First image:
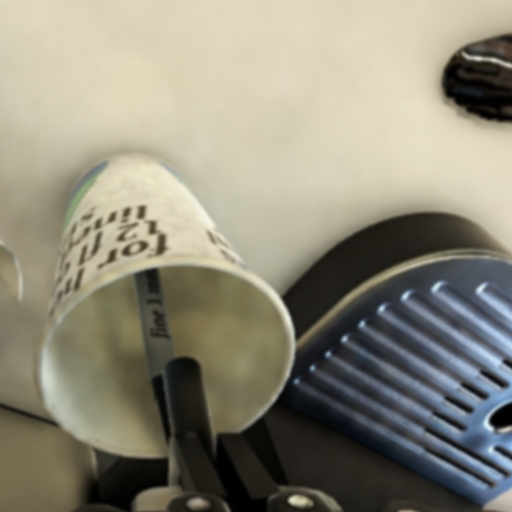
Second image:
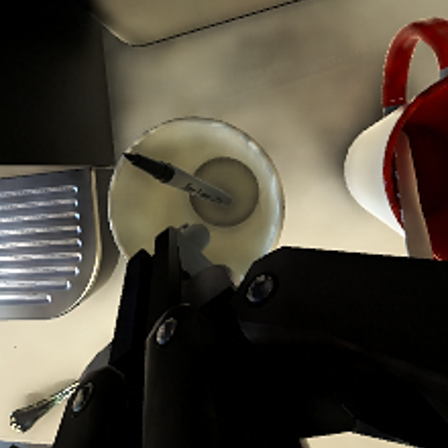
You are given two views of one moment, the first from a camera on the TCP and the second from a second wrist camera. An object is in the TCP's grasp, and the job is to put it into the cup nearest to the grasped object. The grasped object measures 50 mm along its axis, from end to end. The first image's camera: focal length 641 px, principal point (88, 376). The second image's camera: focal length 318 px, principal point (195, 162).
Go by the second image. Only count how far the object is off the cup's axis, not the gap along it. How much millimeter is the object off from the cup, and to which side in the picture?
7 mm to the right

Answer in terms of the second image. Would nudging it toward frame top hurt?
No

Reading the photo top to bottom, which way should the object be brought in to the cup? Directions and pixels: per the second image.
Toward the top

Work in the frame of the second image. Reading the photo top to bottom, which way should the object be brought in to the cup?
Toward the top
